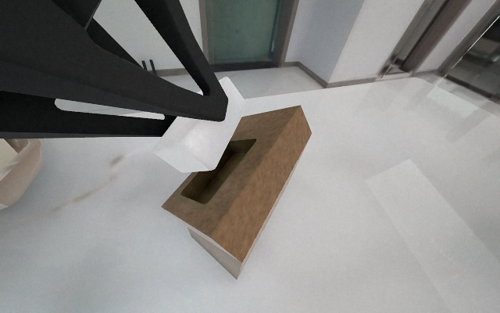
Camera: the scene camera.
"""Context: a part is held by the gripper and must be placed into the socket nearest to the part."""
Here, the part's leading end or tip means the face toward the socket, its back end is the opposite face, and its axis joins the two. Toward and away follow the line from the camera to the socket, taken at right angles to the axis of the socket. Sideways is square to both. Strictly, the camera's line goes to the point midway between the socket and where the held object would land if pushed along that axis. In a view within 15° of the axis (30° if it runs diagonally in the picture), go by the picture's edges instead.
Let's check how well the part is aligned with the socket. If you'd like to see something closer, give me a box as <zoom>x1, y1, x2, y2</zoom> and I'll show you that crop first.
<zoom>160, 80, 320, 240</zoom>
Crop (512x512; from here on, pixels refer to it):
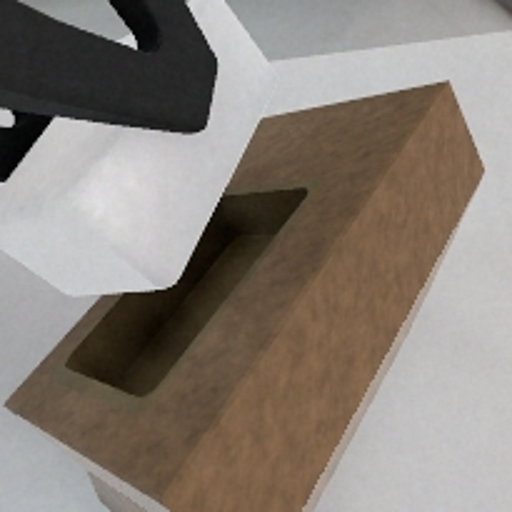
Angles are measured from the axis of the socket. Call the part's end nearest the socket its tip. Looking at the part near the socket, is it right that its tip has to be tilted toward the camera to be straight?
Yes
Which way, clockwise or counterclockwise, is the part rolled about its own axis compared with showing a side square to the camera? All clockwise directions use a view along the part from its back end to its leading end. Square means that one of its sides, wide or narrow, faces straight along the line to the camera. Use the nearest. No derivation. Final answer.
Counterclockwise
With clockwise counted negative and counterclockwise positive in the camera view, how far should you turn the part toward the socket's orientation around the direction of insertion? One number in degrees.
-10°
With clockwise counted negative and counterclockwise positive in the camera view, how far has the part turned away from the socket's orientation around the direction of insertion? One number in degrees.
+10°
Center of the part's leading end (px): [179, 185]
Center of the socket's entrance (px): [187, 275]
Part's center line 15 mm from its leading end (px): [127, 132]
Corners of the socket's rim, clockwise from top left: [211, 194], [312, 187], [150, 402], [60, 365]
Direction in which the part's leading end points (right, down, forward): [0.54, 0.59, 0.59]
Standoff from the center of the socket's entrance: 17.6 mm
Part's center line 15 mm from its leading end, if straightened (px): [133, 124]
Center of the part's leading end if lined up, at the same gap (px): [137, 216]
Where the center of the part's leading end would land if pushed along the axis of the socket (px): [226, 246]
